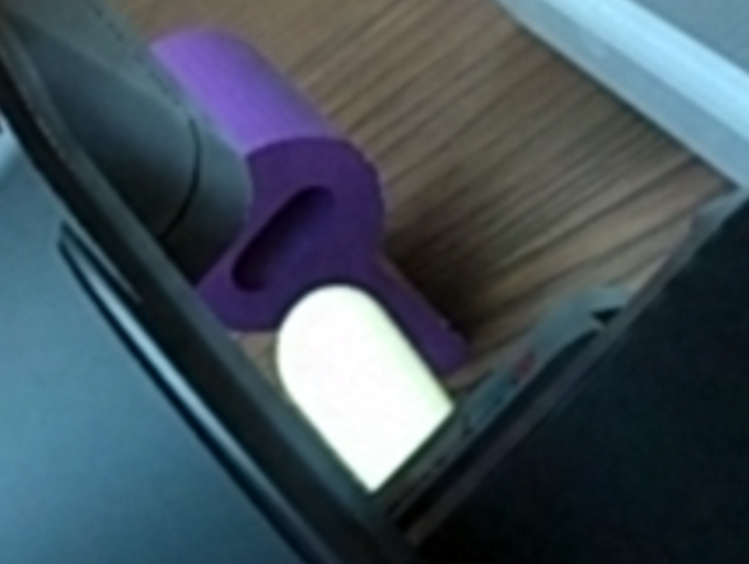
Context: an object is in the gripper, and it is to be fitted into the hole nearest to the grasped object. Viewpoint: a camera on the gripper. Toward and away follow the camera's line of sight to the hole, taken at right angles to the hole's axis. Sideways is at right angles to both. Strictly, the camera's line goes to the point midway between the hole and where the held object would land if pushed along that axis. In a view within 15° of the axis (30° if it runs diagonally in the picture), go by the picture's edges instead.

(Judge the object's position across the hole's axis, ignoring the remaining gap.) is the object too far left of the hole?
yes
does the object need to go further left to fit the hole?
no
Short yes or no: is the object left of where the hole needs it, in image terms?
Yes
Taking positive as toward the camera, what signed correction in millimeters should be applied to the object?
+2 mm
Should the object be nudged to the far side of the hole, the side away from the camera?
No
